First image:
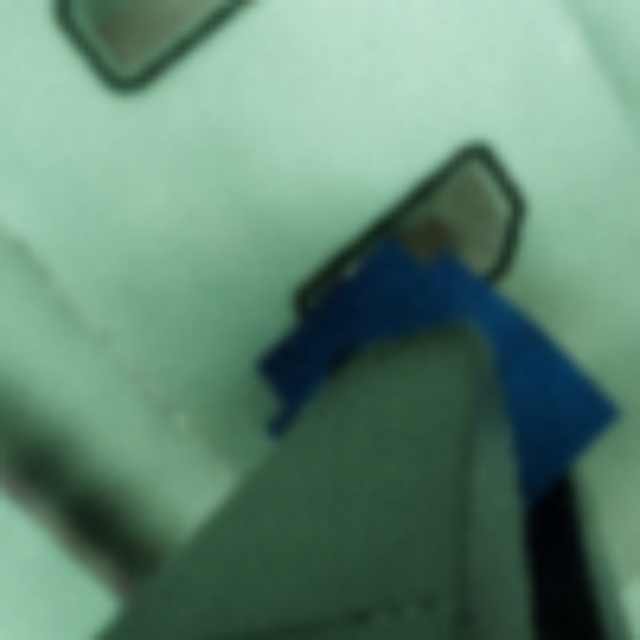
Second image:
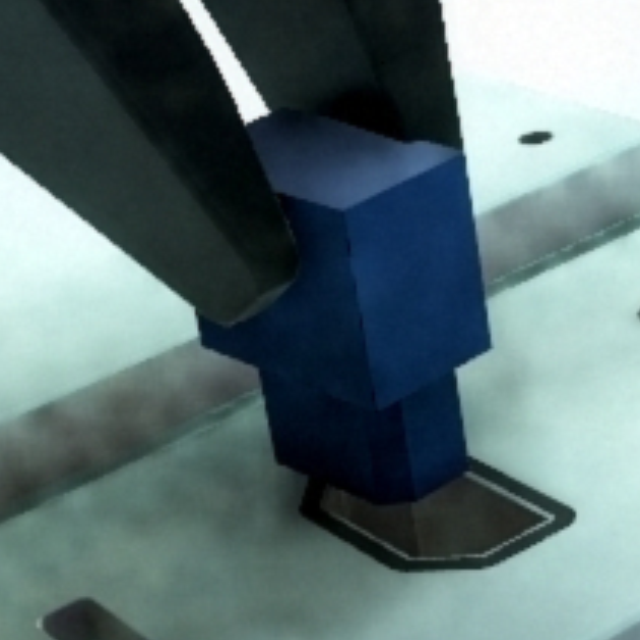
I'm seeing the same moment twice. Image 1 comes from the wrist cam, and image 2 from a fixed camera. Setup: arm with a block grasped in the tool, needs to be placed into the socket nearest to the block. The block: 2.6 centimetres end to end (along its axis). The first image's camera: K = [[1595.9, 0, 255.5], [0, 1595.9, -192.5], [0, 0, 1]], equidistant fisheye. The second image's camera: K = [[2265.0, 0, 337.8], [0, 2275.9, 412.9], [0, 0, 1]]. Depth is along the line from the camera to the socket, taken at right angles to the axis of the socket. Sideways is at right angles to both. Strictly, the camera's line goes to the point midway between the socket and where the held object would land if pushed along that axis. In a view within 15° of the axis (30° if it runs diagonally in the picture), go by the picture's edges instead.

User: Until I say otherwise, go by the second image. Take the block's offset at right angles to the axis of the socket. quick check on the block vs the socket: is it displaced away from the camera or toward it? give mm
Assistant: away from the camera, 8 mm

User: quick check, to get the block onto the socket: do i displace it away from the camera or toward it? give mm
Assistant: toward the camera, 8 mm

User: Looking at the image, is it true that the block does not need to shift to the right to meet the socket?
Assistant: No

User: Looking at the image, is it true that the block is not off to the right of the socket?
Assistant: Yes

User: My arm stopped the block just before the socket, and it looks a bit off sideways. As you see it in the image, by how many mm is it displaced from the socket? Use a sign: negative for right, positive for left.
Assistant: +4 mm
